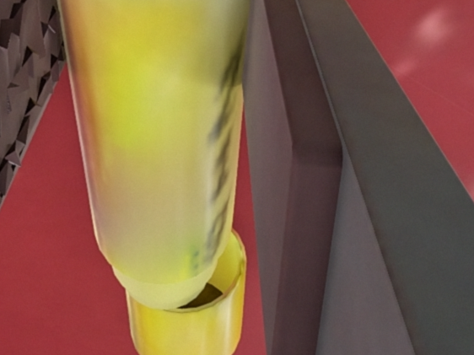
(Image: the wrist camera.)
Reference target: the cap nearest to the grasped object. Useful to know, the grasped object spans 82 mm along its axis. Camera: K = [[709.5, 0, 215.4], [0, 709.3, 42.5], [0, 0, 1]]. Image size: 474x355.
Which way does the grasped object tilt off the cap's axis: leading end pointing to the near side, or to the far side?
far side
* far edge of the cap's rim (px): (182, 214)
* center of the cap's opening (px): (184, 258)
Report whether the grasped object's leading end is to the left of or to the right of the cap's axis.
left
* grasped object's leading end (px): (165, 266)
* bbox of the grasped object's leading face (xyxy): [120, 227, 210, 309]
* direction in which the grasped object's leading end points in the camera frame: [-0.03, 0.72, 0.70]
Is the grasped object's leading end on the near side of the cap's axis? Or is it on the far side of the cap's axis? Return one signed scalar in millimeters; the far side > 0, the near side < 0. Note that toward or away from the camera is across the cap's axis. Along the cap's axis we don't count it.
-2
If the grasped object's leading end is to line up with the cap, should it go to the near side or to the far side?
far side
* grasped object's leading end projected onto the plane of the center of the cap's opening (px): (165, 270)
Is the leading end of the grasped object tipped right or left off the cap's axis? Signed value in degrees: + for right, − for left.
-1
